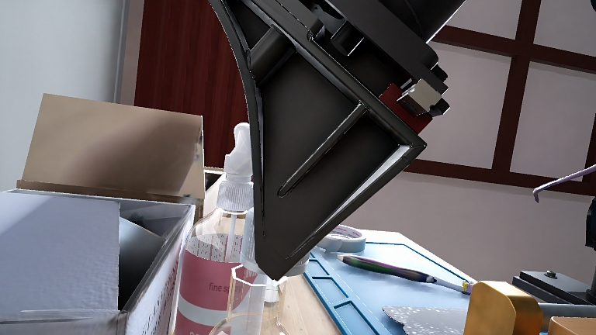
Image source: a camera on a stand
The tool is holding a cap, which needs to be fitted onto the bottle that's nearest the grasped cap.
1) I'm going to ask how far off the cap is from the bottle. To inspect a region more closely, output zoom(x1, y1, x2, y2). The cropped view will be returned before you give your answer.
zoom(190, 160, 360, 330)
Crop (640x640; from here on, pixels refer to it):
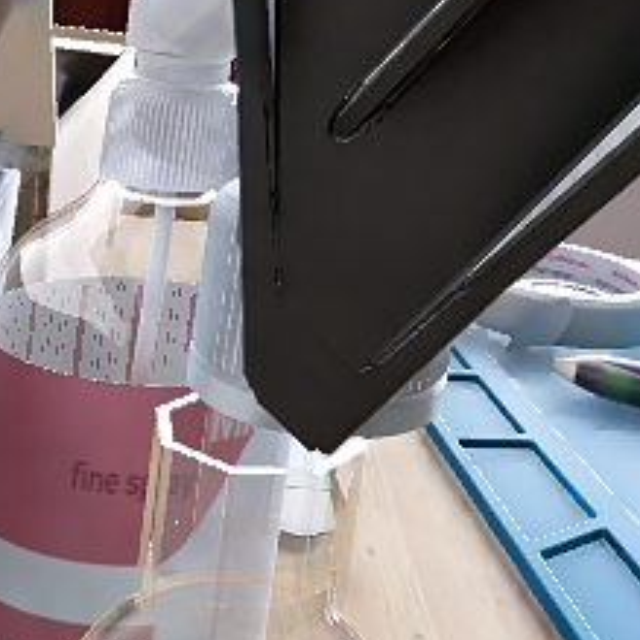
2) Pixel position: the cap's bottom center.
(315, 385)
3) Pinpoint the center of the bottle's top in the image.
(259, 427)
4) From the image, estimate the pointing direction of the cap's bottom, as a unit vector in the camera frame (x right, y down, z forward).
[-0.14, 0.99, 0.07]
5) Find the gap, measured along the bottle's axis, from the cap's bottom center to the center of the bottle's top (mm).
6.0
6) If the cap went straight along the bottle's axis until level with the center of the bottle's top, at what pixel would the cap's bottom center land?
(309, 431)
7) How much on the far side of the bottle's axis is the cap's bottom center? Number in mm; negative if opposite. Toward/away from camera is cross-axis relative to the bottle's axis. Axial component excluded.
0.5
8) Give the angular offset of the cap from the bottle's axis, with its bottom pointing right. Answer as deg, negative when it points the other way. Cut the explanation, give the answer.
0
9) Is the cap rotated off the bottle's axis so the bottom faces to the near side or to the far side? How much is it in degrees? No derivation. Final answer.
0°
